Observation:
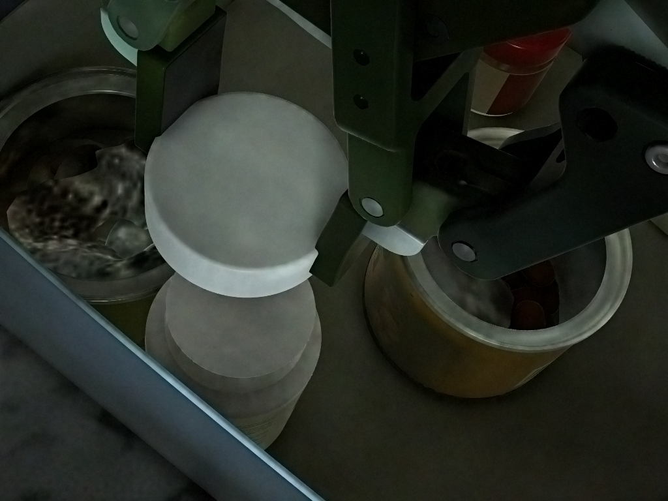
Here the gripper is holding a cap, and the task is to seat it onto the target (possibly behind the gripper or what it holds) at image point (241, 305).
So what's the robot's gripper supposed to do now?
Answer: Move the cap 5 mm to the right and 11 mm nearer to the camera. Then guide it straight on.

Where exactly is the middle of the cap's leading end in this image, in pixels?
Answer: (244, 207)

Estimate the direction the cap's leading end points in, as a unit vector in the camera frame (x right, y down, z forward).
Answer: [-0.18, 0.40, 0.90]

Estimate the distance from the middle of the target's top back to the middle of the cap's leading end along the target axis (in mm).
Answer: 36 mm

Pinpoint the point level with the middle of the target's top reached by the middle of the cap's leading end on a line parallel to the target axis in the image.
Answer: (232, 267)

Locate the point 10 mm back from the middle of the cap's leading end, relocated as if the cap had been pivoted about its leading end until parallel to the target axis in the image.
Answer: (248, 187)
